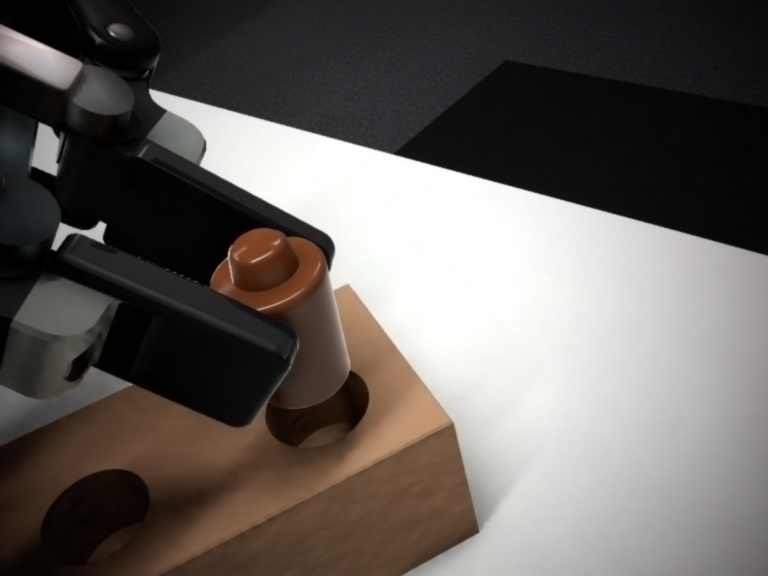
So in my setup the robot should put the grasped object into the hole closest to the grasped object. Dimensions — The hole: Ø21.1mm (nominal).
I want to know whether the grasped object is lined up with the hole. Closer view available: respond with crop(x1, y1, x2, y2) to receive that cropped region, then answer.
crop(170, 140, 560, 530)
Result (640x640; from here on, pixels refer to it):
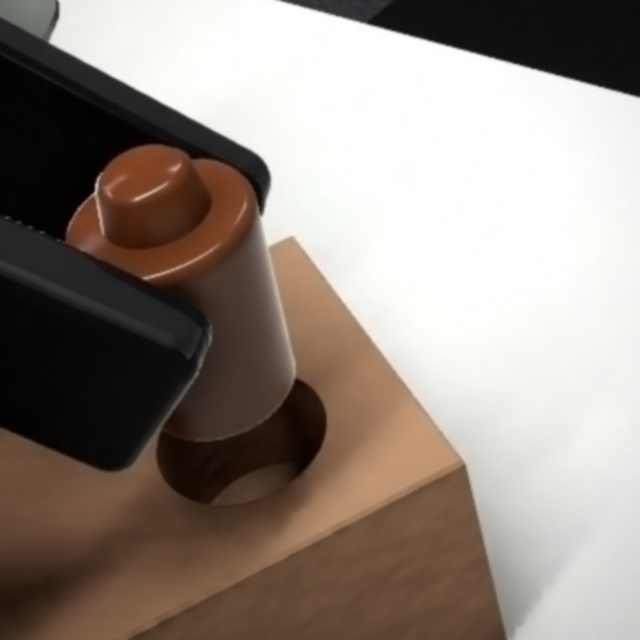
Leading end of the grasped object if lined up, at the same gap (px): (206, 343)
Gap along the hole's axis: 15.8 mm
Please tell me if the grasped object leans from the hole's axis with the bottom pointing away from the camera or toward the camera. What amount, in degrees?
Toward, 1°
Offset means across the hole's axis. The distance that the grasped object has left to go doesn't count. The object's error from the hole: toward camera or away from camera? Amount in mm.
Toward camera, 7.3 mm.
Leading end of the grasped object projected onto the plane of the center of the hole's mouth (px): (256, 477)
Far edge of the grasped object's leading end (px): (203, 338)
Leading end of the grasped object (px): (221, 384)
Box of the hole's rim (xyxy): [156, 370, 326, 504]
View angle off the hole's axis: 45°
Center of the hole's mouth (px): (241, 434)
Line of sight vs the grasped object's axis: 48°
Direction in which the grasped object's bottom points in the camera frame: [0.20, 0.76, 0.62]
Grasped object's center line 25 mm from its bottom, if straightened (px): (155, 212)
